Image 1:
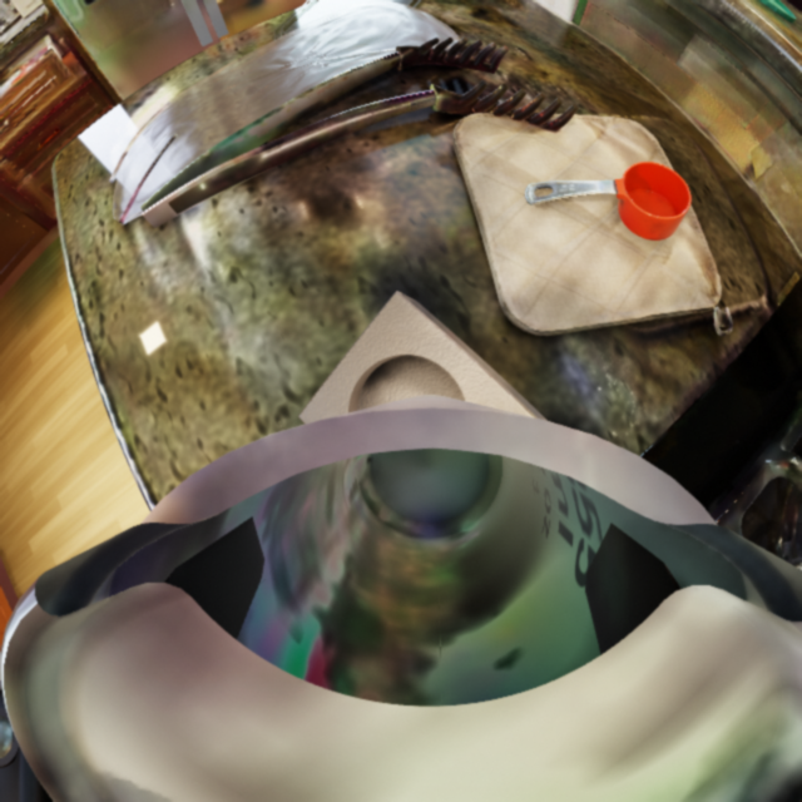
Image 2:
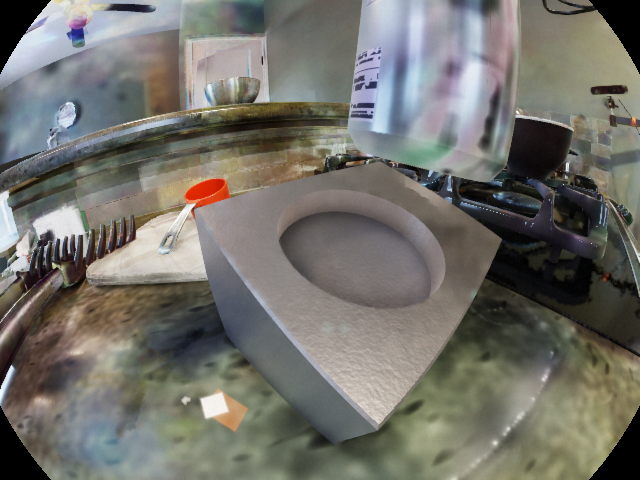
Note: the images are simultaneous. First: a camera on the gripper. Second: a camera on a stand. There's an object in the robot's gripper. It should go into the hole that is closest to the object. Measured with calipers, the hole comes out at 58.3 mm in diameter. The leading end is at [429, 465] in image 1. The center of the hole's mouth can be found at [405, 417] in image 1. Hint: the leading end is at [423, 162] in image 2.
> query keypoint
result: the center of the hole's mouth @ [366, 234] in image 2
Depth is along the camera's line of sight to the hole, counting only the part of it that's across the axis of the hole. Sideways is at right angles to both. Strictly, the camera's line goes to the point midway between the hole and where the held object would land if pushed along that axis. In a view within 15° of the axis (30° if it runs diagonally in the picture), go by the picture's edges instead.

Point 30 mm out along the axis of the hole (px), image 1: [383, 427]
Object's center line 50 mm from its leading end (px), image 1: [429, 496]
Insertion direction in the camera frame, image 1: [0.30, -0.10, 0.95]
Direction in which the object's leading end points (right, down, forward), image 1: [0.07, -0.02, 1.00]
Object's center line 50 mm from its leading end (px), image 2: [441, 33]
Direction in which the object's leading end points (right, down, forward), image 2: [-0.11, 0.89, 0.44]
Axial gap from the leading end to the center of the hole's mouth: 23.8 mm
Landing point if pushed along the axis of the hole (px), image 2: [402, 215]
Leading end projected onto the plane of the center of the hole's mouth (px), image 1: [441, 452]
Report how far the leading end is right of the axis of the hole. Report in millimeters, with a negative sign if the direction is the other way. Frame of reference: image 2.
9.5
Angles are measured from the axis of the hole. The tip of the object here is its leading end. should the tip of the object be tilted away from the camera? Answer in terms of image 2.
yes
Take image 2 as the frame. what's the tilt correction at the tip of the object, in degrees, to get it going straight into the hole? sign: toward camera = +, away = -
-11°
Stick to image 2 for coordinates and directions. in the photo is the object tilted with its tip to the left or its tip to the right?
right
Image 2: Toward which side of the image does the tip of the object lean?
Right
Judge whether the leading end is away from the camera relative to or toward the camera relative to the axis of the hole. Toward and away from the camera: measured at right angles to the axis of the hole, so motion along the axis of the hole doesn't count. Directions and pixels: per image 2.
Away
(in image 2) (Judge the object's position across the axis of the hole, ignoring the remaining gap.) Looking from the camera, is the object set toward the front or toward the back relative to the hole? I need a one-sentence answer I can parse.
It is set toward the back.
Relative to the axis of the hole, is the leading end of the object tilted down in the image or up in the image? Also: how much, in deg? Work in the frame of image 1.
Down, 5°
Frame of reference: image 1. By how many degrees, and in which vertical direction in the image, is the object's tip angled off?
5° down
